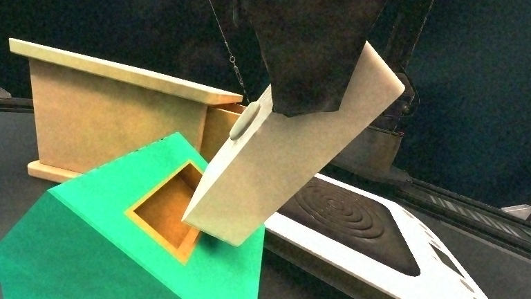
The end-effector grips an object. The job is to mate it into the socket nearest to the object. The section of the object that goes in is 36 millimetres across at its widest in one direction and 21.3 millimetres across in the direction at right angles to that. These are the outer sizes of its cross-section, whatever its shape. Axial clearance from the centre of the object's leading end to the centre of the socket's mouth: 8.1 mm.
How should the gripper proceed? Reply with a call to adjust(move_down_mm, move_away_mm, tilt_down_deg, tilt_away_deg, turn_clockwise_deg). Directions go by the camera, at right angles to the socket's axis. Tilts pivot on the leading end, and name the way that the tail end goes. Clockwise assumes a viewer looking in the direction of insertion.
adjust(-7.6, -5.0, 12, 4, 9)
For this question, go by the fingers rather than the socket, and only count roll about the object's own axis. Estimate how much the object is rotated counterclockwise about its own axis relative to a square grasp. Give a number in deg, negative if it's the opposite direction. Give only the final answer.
10
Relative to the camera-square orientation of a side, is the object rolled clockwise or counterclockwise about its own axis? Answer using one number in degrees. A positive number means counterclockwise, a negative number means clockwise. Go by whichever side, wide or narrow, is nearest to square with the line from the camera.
18
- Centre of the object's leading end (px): (218, 200)
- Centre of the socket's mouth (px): (188, 200)
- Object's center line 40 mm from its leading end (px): (280, 130)
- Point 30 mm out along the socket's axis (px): (242, 159)
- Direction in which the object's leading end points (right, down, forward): [-0.63, 0.71, 0.32]
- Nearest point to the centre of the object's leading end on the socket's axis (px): (201, 190)
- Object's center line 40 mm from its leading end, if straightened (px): (296, 147)
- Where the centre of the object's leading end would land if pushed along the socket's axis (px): (205, 210)
